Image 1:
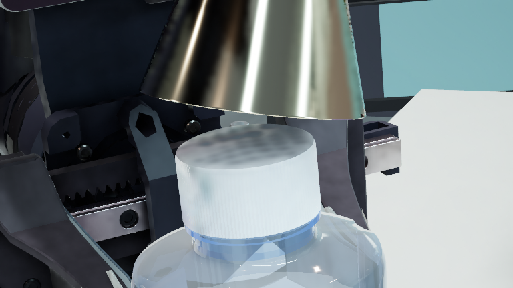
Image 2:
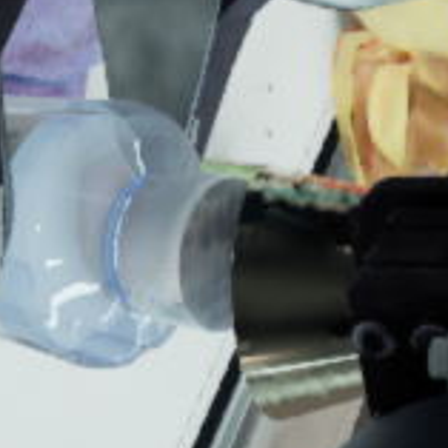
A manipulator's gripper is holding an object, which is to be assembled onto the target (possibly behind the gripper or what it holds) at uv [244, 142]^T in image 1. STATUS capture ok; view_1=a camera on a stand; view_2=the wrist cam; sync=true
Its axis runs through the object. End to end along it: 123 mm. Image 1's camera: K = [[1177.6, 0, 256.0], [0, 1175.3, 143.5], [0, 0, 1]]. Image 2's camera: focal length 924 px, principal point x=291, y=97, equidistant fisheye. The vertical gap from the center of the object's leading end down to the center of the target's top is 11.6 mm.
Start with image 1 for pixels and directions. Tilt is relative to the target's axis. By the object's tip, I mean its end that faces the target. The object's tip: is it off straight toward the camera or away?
Toward, by 11°.

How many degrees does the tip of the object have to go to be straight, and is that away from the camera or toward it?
11°, away from the camera

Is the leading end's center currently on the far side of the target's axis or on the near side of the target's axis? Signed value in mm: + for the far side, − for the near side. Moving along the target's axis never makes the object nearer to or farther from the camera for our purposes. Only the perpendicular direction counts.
-6.0

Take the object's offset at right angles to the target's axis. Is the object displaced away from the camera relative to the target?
No

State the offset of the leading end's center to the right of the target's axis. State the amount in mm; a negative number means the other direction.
2.7

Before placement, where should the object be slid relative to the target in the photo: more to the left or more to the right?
It should be slid more to the left.

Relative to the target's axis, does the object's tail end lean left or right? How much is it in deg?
12° right

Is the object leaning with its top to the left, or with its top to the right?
Top to the right
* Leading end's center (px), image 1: x=252, y=102
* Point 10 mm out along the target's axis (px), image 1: x=240, y=102
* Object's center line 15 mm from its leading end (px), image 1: x=259, y=37
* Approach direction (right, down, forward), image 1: [0.09, 0.95, 0.31]
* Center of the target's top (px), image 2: x=231, y=256
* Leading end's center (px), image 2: x=281, y=293
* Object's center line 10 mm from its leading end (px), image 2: x=327, y=291
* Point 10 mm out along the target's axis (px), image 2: x=271, y=262
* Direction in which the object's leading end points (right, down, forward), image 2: [-0.94, 0.09, 0.32]
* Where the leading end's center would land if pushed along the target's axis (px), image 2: x=235, y=284
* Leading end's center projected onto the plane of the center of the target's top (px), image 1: x=256, y=149
